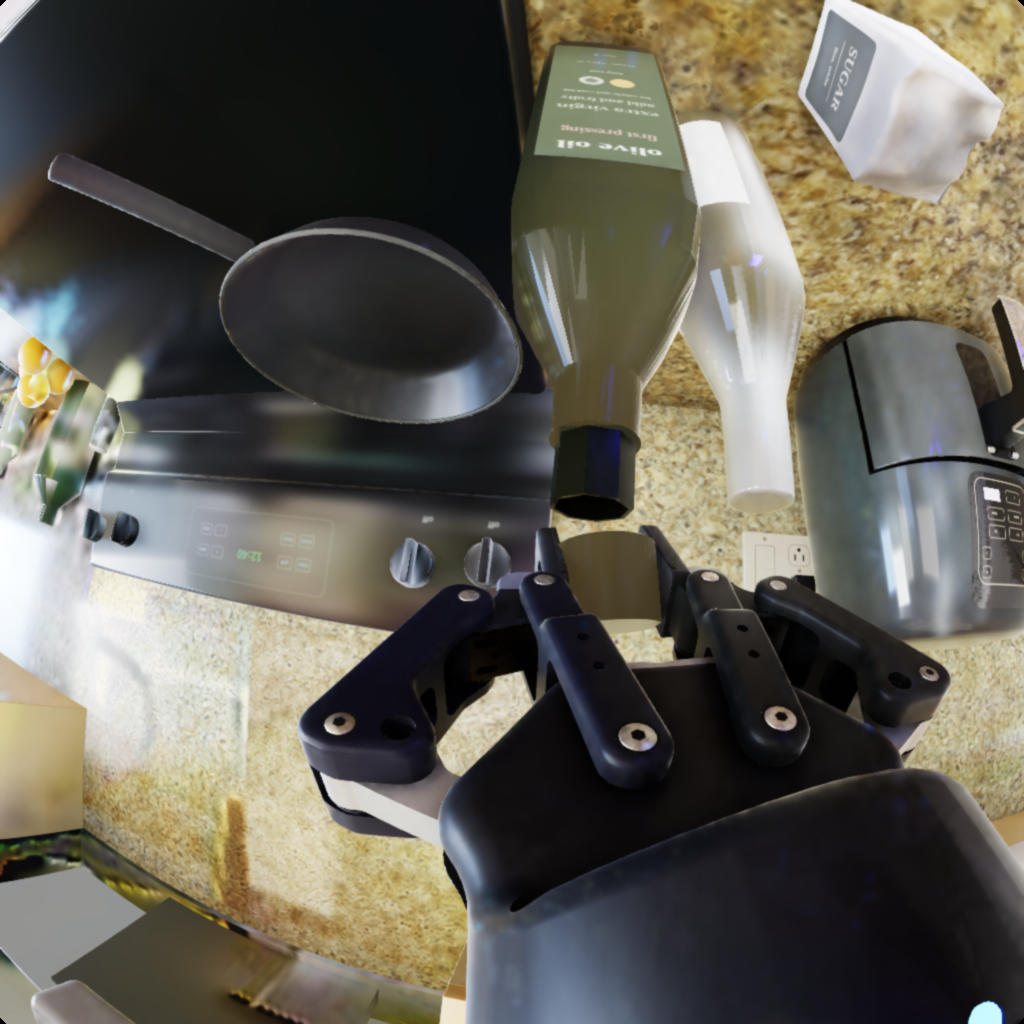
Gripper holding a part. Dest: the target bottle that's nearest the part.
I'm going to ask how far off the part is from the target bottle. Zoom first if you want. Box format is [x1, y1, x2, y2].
[540, 460, 760, 680]
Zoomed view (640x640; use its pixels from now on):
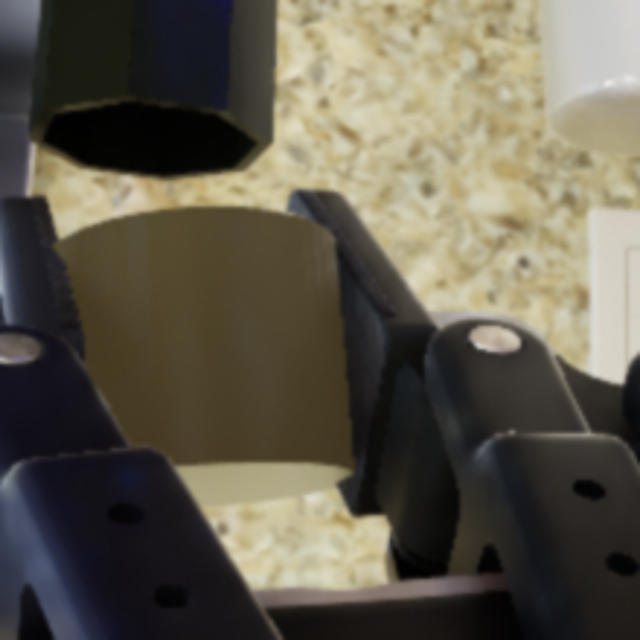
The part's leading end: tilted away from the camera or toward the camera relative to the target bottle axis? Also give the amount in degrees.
3° away
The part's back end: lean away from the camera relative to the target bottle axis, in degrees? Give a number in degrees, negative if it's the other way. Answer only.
-3
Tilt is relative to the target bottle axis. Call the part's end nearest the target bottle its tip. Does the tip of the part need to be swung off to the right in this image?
Yes.
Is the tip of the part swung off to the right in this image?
No.
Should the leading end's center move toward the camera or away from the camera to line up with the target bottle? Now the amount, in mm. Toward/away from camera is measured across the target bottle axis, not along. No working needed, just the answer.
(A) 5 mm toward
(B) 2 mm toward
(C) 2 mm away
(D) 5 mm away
A
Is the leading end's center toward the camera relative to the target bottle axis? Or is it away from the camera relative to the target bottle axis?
away
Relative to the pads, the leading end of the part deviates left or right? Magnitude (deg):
0°
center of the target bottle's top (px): (148, 141)
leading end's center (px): (187, 253)
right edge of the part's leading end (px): (333, 244)
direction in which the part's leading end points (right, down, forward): [-0.01, -0.93, 0.37]
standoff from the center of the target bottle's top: 11 mm
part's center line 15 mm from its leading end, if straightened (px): (177, 390)
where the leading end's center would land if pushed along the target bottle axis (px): (193, 159)
